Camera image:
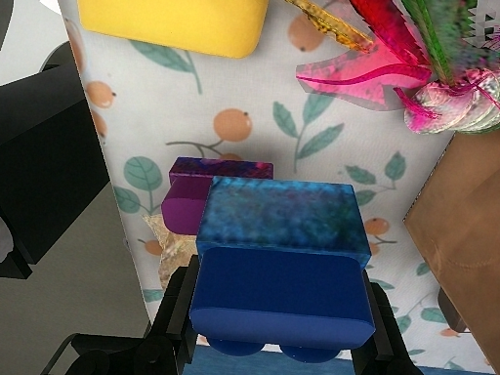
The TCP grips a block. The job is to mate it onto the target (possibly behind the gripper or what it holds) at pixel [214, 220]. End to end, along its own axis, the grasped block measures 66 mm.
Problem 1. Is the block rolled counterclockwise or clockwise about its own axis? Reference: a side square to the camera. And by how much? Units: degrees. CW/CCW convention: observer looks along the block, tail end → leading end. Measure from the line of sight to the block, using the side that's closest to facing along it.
4° clockwise

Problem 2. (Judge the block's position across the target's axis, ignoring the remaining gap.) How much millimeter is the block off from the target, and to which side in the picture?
33.3 mm to the right

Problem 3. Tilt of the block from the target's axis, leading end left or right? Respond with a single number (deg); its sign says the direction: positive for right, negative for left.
-1

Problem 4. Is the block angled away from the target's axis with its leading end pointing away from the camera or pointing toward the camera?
Toward

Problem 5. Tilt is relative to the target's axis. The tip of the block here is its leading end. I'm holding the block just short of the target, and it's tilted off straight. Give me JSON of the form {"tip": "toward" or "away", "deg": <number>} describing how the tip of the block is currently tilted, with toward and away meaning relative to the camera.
{"tip": "toward", "deg": 8}

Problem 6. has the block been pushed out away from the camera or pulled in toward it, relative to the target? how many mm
pulled in toward the camera, 8.1 mm

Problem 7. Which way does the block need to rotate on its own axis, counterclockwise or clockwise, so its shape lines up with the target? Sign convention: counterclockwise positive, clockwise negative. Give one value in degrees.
-1
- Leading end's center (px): (276, 224)
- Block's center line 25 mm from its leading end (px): (276, 267)
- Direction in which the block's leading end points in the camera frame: [0.08, -0.69, 0.72]
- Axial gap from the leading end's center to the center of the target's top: 5.5 mm
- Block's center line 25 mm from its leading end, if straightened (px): (276, 262)
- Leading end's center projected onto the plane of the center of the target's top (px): (276, 217)
